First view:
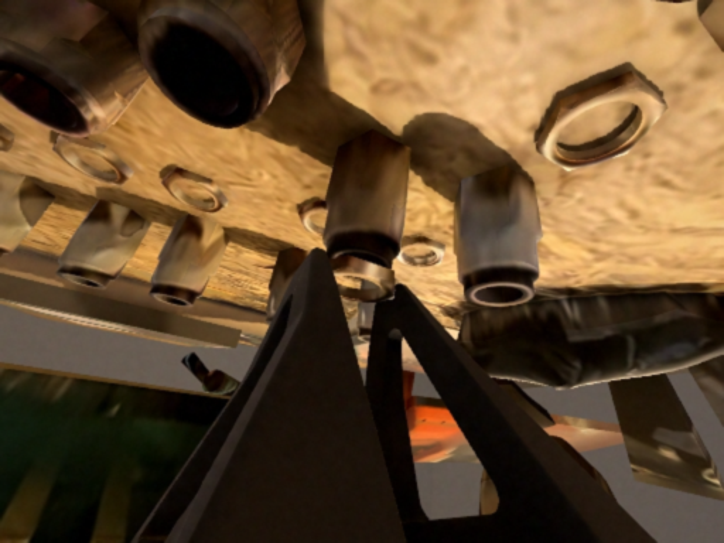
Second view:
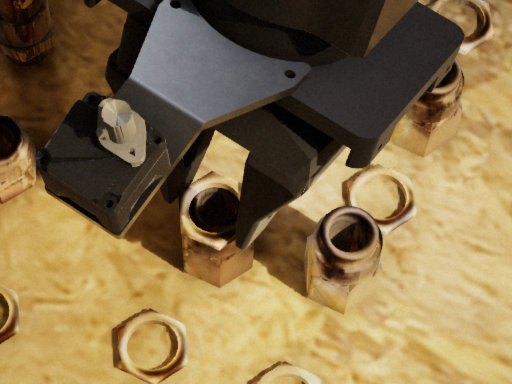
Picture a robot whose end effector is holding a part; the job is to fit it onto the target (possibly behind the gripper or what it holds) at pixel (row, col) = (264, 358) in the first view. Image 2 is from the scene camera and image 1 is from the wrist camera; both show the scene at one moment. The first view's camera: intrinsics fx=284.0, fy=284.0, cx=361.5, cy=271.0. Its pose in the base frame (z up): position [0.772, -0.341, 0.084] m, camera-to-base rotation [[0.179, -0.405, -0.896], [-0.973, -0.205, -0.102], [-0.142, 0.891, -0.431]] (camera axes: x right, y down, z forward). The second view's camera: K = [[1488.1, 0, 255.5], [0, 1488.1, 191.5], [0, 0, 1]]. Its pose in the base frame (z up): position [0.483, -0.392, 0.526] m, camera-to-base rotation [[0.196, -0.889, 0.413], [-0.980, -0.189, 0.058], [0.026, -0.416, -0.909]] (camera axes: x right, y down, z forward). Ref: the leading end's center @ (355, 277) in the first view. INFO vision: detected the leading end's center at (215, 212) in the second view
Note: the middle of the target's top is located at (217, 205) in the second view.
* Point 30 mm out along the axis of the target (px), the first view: (341, 363)
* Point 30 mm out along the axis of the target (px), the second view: (217, 169)
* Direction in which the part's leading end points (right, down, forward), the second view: [-0.01, 0.41, 0.91]
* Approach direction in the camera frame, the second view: [-0.03, 0.42, 0.91]
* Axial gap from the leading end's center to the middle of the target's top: 2.8 mm
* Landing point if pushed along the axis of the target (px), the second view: (215, 215)
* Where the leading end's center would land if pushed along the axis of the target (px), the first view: (356, 269)
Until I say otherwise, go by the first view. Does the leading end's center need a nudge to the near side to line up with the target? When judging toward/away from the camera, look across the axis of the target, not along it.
Yes
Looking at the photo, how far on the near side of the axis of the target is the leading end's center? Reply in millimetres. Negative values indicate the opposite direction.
-3.8
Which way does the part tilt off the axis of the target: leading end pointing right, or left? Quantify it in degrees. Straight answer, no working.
Right, 1°
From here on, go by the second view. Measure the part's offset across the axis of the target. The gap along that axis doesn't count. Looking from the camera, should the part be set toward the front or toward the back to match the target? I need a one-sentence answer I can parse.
It should be set toward the back.
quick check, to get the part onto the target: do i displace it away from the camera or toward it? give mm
away from the camera, 3.8 mm
